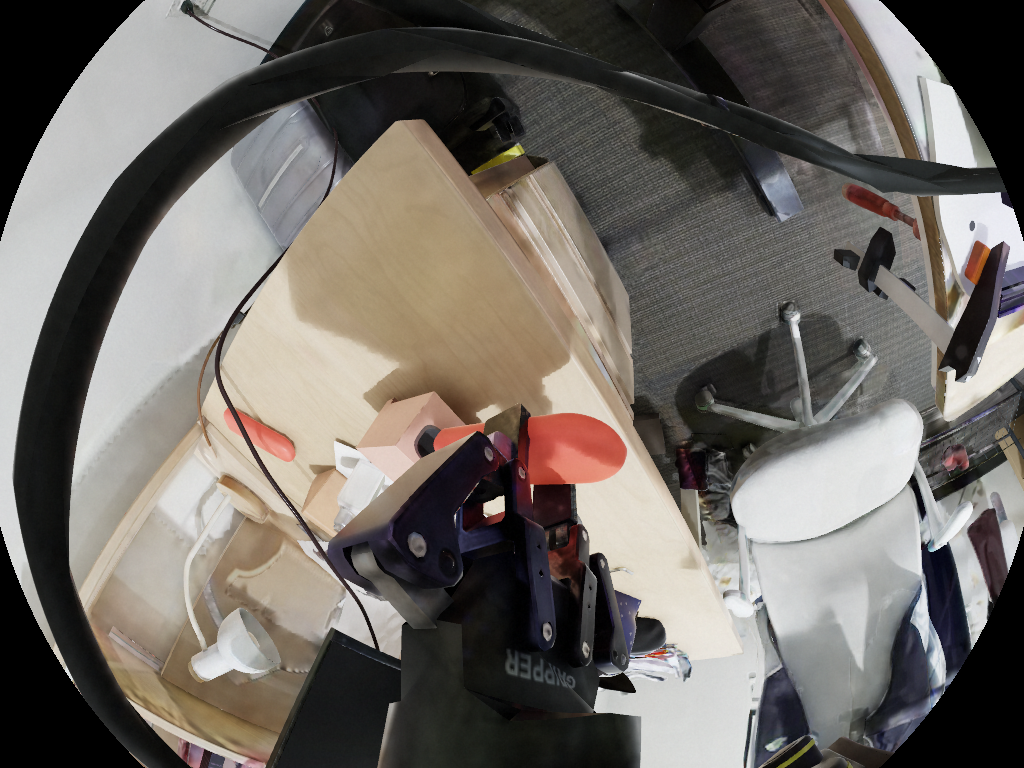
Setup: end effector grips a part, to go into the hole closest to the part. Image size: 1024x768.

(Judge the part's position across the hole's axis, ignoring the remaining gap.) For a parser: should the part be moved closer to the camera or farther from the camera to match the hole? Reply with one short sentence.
It should be moved closer to the camera.
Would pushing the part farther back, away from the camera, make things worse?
Yes
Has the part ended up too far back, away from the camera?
Yes
